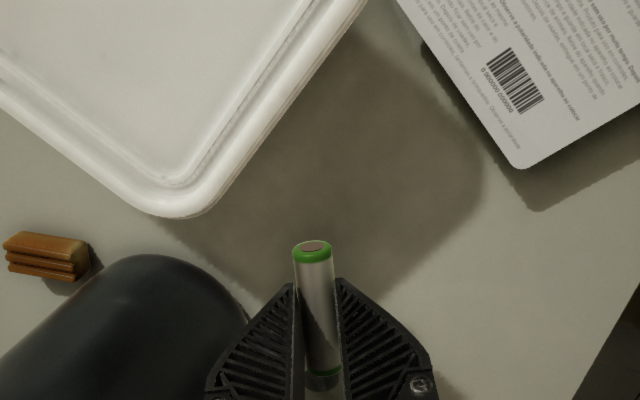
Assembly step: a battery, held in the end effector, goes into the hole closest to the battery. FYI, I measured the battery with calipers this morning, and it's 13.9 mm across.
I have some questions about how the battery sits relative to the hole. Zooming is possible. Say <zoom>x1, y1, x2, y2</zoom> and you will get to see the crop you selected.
<zoom>220, 220, 400, 400</zoom>
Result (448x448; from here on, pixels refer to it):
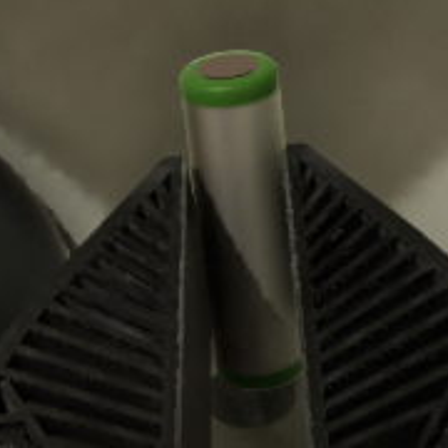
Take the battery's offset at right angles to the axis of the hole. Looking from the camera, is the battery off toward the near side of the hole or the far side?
Near side
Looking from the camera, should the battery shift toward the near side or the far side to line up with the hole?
Far side
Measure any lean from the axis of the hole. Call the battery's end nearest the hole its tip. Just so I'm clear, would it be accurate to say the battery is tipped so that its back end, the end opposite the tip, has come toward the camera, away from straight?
No
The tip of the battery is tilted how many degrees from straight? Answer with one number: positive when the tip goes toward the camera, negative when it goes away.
+7.1°
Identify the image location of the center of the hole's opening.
(251, 393)
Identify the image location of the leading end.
(262, 371)
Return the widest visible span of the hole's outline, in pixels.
94
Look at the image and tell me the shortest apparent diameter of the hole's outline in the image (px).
67
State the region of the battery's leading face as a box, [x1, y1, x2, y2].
[219, 345, 306, 398]
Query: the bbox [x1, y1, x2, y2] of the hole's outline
[204, 360, 297, 428]
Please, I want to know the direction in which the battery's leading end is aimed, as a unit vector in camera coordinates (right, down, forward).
[0.10, 0.95, 0.28]
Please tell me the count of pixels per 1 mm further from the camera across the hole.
4.6
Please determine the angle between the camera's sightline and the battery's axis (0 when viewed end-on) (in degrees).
55.1
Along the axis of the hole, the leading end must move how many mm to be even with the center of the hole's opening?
7.5 mm
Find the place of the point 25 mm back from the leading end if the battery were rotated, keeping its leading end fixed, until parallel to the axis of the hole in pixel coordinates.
(249, 236)
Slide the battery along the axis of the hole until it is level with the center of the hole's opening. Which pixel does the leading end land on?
(266, 408)
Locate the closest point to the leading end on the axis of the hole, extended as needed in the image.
(247, 356)
